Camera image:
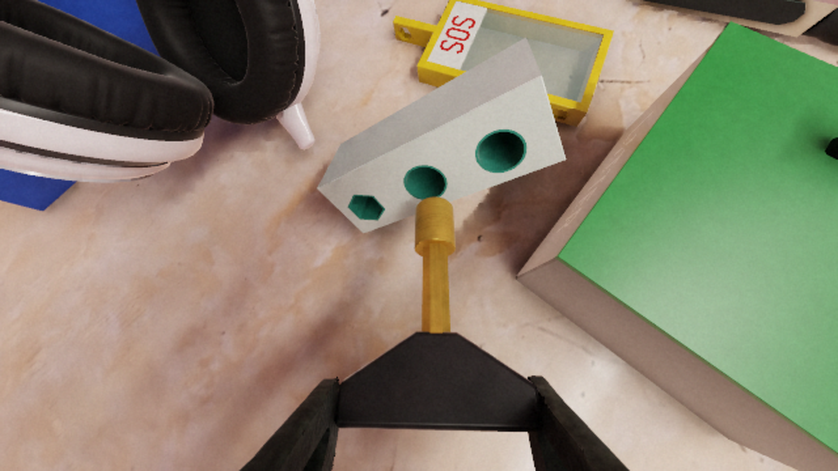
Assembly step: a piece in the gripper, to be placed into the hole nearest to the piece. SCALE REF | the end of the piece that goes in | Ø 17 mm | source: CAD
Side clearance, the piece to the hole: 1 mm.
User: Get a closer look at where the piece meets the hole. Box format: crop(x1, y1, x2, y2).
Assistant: crop(310, 150, 530, 370)
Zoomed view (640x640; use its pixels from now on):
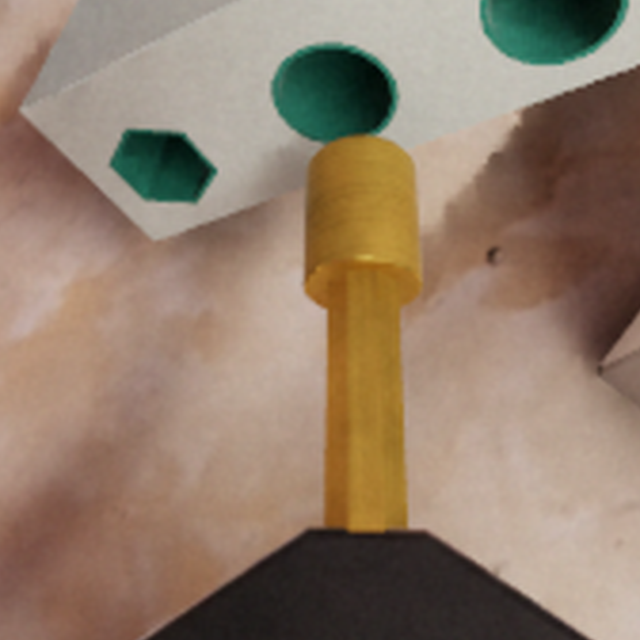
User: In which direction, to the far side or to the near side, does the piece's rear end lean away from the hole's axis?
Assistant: Far side
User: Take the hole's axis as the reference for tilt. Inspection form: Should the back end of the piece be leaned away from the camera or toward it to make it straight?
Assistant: The back end should be leaned 10° toward the camera.
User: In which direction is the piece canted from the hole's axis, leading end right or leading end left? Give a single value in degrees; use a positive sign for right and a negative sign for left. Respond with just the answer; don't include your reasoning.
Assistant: -6
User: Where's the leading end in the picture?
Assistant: (360, 163)
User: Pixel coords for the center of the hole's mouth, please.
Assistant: (334, 96)
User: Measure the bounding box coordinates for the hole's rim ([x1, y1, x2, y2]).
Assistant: [277, 48, 391, 140]
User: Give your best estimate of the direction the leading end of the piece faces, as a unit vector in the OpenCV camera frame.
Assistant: [0.02, -0.86, 0.51]
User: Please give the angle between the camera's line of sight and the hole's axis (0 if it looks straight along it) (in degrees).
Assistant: 39
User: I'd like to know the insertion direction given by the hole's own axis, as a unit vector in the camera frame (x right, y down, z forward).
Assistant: [0.11, -0.74, 0.66]
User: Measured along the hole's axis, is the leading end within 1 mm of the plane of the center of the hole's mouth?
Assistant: No
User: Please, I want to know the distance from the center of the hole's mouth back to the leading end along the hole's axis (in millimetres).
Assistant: 14.3
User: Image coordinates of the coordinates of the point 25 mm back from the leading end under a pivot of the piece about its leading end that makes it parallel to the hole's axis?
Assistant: (346, 288)
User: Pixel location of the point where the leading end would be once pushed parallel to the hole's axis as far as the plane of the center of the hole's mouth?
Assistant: (367, 105)
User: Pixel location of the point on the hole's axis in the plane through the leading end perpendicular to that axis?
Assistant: (325, 154)
